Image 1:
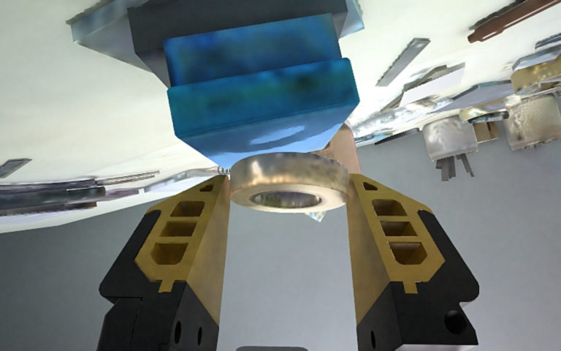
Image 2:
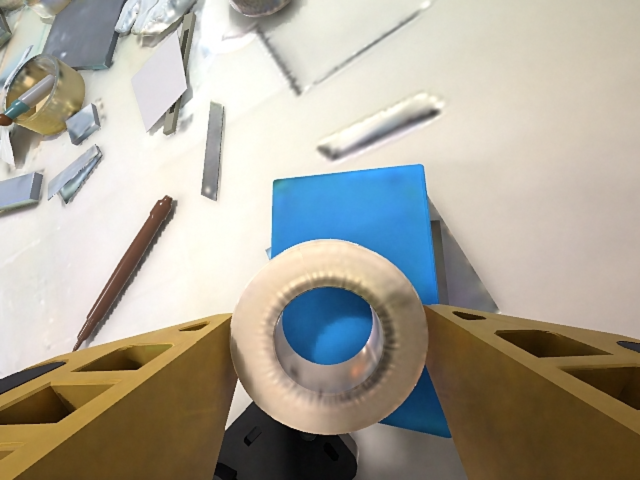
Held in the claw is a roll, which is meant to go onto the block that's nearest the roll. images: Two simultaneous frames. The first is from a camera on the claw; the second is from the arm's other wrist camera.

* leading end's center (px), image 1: x=289, y=173
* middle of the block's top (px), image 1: x=272, y=145
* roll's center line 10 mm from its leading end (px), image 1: x=288, y=194
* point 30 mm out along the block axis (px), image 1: x=284, y=204
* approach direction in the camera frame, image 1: [-0.21, -0.97, 0.10]
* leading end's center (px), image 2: x=327, y=321
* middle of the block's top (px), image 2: x=347, y=287
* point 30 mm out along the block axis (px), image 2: x=333, y=293
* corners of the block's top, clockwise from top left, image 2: x=271, y=178, x=429, y=159, x=454, y=439, x=265, y=411
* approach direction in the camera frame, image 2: [0.24, 0.15, 0.96]
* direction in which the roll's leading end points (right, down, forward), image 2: [0.00, -0.06, 1.00]
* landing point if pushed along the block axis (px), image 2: x=336, y=313
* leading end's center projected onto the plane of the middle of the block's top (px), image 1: x=281, y=139

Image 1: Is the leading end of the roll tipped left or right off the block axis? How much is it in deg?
13° right

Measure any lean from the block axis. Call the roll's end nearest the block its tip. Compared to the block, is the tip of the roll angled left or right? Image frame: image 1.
Right.

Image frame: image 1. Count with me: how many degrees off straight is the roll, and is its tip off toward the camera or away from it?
13 degrees, away from the camera.

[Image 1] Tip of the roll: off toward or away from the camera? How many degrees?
Away, 13°

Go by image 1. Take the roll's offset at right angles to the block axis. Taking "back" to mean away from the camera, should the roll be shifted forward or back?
back

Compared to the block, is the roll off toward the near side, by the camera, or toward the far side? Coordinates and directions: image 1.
Toward the near side, 9.8 mm.

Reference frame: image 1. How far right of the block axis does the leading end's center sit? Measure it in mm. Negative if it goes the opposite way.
5.2

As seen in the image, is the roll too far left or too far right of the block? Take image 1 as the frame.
Too far right

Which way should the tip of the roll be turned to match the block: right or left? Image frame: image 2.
Right

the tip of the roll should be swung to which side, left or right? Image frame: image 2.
right
